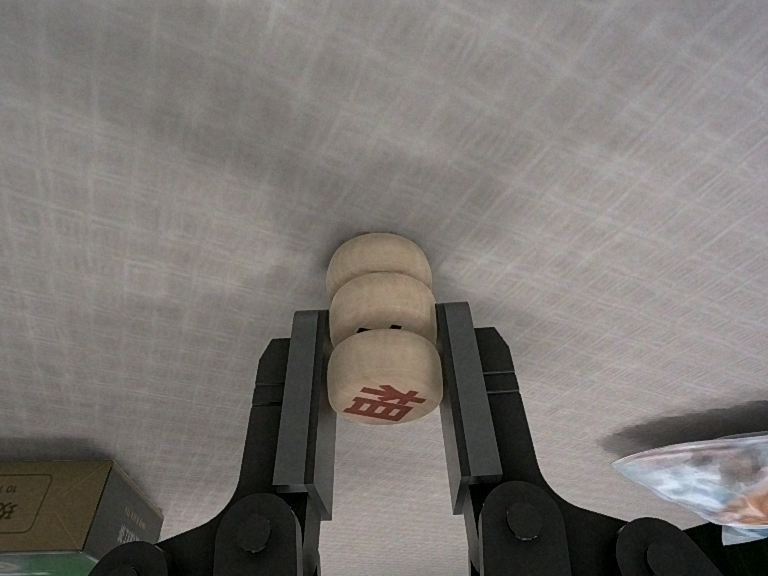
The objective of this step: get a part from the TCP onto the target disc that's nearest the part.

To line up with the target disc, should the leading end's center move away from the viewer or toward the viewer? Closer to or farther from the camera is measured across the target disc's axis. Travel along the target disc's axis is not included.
Toward

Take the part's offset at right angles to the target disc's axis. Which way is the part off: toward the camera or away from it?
Away from the camera, 2.5 mm.
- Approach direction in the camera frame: [-0.04, -0.78, 0.63]
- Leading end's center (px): (384, 357)
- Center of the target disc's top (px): (385, 342)

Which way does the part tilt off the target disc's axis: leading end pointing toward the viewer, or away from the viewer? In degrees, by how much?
1.0° away

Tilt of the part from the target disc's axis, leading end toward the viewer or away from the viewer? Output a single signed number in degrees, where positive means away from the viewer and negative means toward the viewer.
+1.0
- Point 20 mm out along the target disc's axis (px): (389, 432)
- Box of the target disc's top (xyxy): [331, 310, 438, 369]
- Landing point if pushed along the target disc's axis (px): (383, 348)
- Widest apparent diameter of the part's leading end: 109 px
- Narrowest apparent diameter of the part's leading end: 58 px
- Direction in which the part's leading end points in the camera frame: [-0.04, -0.76, 0.64]
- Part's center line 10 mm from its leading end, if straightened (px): (385, 399)
